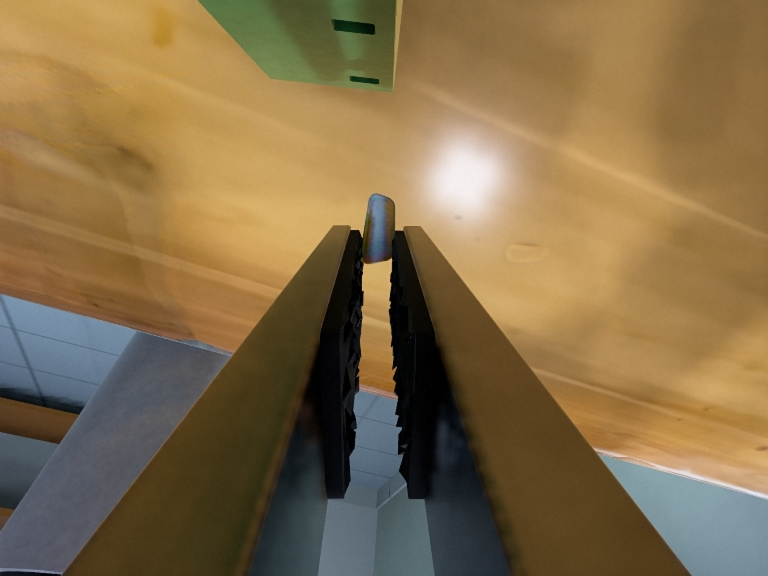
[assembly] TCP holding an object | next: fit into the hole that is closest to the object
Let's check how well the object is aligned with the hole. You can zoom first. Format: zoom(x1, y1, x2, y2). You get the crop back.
zoom(210, 0, 640, 430)
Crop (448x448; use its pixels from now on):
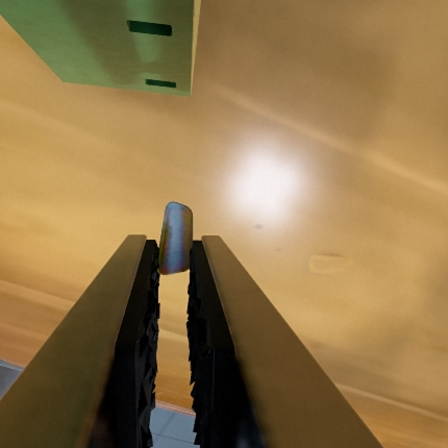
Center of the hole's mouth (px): [149, 28]
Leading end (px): [179, 202]
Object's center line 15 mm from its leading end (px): [171, 274]
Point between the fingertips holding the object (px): [173, 288]
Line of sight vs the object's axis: 81.7°
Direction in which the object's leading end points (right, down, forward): [0.11, -0.99, -0.08]
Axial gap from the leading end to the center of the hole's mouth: 31.4 mm
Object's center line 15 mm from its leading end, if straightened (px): [171, 274]
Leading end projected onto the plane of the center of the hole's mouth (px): [196, 35]
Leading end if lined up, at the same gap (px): [135, 197]
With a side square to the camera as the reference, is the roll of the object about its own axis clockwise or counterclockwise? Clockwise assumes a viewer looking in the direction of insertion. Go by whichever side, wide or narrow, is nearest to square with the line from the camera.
Clockwise
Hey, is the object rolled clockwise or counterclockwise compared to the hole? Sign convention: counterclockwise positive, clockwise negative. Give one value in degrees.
-8.4
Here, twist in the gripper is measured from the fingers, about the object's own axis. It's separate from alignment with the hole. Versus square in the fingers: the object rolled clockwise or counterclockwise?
Clockwise
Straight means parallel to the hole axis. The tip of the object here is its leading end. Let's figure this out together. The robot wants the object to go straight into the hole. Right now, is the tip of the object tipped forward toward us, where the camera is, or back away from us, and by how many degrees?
Back away from us, 6.7 degrees.
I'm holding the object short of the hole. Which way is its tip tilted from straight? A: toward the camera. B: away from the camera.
B
